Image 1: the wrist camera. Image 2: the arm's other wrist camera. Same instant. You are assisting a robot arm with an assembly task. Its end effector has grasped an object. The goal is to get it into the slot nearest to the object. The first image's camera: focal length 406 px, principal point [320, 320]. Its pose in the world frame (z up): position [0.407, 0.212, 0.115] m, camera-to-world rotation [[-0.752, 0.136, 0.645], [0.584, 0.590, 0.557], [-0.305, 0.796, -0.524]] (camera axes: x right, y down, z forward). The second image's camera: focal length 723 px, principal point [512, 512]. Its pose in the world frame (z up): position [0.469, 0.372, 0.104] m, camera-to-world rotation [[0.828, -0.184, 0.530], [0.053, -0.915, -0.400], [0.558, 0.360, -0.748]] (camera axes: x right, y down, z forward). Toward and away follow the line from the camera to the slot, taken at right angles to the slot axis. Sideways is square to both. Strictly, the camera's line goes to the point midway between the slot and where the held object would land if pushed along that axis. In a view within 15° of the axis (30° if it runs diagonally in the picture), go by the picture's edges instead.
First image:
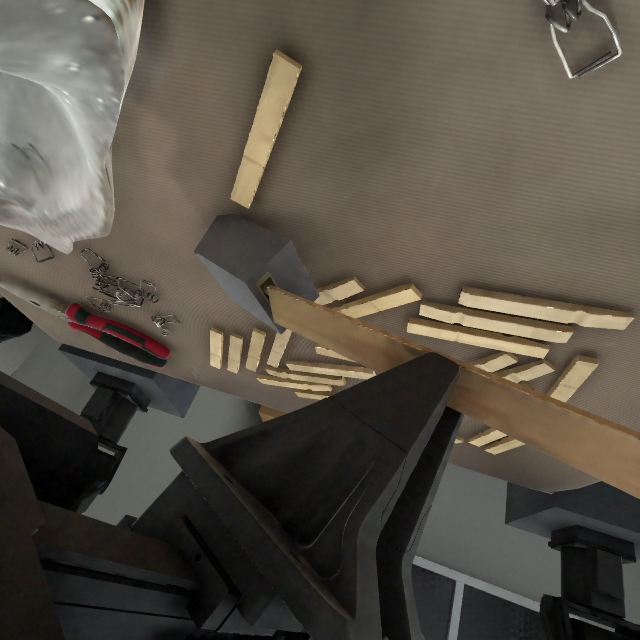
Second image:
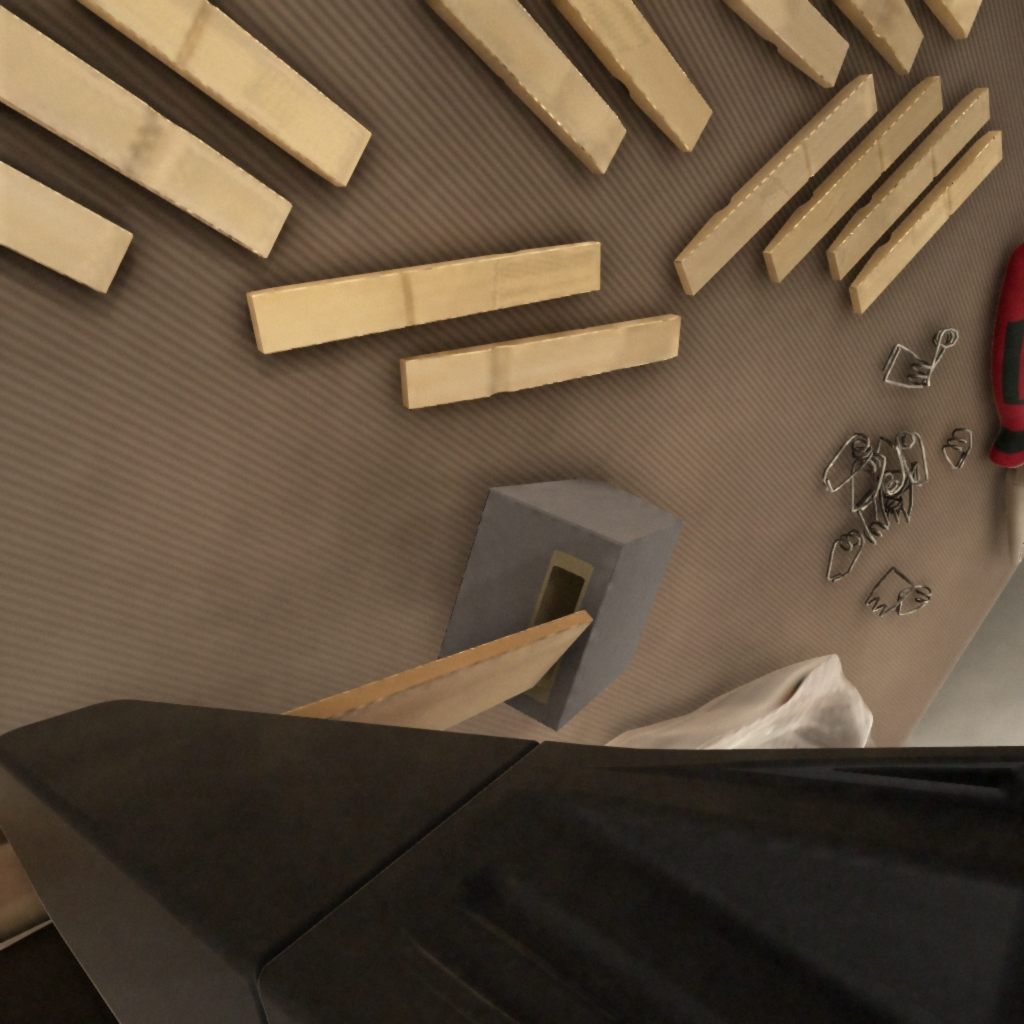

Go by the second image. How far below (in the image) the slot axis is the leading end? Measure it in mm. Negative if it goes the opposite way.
4.1

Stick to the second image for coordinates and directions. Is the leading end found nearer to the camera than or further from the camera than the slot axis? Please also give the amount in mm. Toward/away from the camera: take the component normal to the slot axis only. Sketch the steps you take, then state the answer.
The second image: leading end at [557, 649], slot at [550, 627]
The first image: leading end at [272, 304], slot at [275, 298]
Let g be the gap along the axis, d the offset away from the second image's camera, and s the offset downward in the second image
s ≈ 4.1 mm
In the second image it looks 0.7 mm out along the axis: 0.45 g + 0.89 d - 0.03 s = 0.7
In the first image it looks 0.3 mm out along the axis: 0.69 g - 0.41 d - 0.6 s = 0.3
Solving: g = 3.5 mm, d = -0.8 mm
So: Nearer, 0.8 mm

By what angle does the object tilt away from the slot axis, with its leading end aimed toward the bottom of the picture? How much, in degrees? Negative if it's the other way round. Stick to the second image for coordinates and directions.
5

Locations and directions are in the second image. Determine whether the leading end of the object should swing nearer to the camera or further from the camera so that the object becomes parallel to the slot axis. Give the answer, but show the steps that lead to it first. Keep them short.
If it were straight, the object would be seen about 27° from end-on
It's seen about 31° from end-on
Its tail end leans 31 - 27 = 4° further from the camera, so its leading end points nearer to the camera
So: Further

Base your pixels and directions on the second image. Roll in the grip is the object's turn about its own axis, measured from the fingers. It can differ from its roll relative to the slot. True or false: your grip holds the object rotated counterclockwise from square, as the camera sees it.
False

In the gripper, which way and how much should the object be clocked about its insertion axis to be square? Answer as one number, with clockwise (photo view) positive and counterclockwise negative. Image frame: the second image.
-22°

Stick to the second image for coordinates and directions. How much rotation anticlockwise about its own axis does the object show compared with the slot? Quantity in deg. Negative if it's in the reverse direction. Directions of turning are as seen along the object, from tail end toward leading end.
-21

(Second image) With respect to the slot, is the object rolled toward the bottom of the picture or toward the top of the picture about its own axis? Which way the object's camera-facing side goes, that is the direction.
Down

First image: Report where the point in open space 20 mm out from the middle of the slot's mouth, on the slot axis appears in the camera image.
[302, 315]

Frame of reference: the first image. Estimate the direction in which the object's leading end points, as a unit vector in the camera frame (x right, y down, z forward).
[-0.73, -0.31, 0.61]

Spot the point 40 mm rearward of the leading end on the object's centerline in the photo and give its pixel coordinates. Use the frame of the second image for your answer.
[414, 709]

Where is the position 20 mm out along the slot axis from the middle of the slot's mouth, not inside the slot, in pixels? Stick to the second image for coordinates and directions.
[501, 655]

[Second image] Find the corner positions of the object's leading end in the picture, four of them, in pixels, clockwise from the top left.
[584, 608], [594, 619], [532, 688], [523, 677]

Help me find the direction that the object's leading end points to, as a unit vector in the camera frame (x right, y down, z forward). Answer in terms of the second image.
[0.53, -0.04, 0.84]

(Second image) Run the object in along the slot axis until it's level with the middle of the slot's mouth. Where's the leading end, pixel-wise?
[565, 644]

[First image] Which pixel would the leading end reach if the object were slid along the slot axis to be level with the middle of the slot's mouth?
[268, 301]

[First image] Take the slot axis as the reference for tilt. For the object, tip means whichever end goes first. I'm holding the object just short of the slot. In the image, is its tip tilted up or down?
Down
